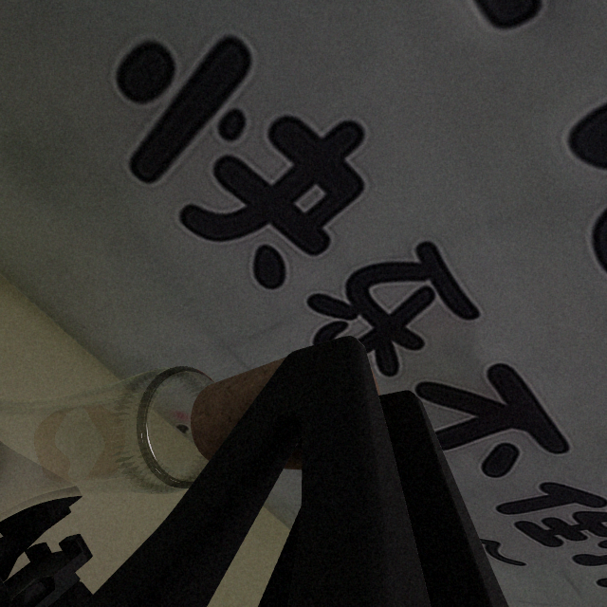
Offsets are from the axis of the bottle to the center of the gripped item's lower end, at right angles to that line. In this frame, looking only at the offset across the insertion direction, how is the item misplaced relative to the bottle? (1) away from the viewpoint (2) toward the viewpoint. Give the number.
2
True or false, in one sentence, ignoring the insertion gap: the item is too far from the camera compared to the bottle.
False, it is not too far from the camera.
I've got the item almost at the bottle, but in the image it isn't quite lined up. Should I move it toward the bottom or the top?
top
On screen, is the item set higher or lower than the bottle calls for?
lower
